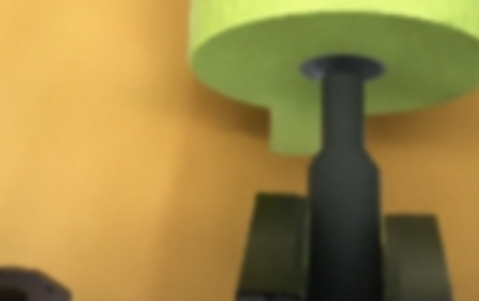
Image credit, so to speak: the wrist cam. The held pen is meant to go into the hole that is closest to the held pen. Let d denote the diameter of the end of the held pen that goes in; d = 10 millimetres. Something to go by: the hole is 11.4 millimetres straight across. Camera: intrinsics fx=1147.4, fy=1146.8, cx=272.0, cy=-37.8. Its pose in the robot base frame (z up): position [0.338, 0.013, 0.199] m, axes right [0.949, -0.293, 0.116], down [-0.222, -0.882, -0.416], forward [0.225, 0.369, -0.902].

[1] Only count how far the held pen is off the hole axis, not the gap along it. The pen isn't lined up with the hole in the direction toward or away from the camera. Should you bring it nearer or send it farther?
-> Farther

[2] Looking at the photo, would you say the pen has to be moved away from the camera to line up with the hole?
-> Yes

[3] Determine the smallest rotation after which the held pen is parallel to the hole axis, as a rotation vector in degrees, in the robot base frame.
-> [1, 0, 0]

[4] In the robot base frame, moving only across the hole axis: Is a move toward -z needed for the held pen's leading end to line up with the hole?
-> yes

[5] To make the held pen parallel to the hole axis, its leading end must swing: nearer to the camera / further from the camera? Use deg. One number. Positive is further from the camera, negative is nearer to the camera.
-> -1
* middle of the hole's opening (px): (342,69)
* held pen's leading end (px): (342,80)
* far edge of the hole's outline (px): (342,82)
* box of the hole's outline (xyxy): [302, 55, 383, 82]
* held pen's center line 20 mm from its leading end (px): (343,223)
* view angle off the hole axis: 70°
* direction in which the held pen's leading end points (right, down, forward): [0.02, -0.90, 0.44]
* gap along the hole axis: 2.3 mm
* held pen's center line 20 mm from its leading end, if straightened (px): (342,223)
